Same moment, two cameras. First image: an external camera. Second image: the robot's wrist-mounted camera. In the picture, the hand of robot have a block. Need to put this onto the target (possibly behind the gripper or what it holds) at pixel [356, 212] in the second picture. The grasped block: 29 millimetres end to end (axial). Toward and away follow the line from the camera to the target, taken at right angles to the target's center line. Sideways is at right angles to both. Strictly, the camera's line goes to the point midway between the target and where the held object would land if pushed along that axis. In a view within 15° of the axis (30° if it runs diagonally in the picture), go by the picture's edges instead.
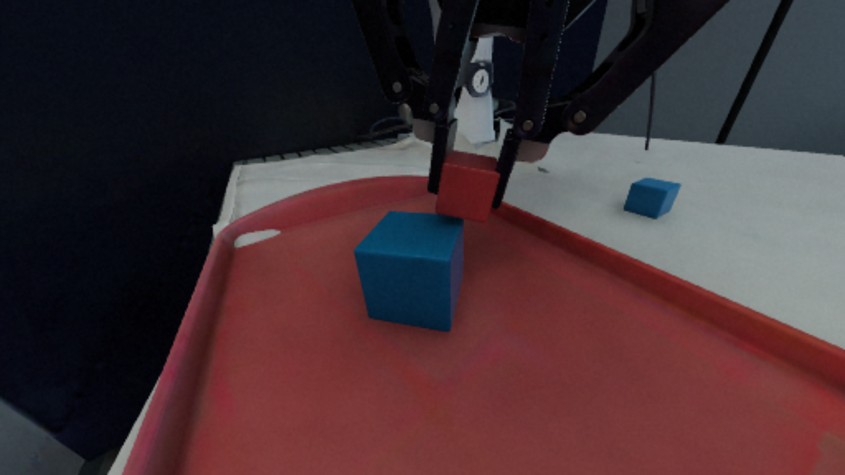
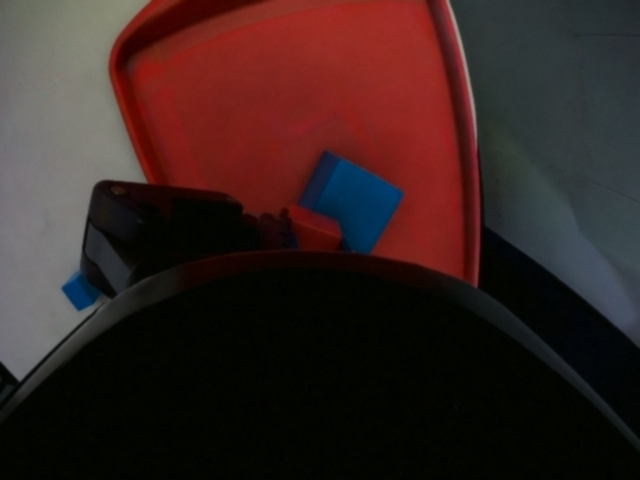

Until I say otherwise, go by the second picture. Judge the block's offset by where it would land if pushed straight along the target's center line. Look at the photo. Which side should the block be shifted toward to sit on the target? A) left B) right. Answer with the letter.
B

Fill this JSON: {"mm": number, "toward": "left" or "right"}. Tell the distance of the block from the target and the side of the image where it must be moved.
{"mm": 32.5, "toward": "right"}

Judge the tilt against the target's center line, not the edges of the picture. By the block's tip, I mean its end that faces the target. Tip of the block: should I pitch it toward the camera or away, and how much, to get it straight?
Toward, 10°

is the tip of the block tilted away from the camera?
yes

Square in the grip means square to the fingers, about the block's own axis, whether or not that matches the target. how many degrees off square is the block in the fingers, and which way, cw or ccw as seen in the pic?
8° ccw

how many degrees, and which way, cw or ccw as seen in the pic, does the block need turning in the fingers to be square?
8° cw

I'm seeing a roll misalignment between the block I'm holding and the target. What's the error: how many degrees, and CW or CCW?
6° CCW

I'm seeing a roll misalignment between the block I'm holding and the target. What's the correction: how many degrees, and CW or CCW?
6° CW

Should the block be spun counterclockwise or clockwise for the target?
Clockwise

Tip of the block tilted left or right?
Right

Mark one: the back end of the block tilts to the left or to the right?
left

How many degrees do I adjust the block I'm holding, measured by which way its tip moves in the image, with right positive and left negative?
-5°
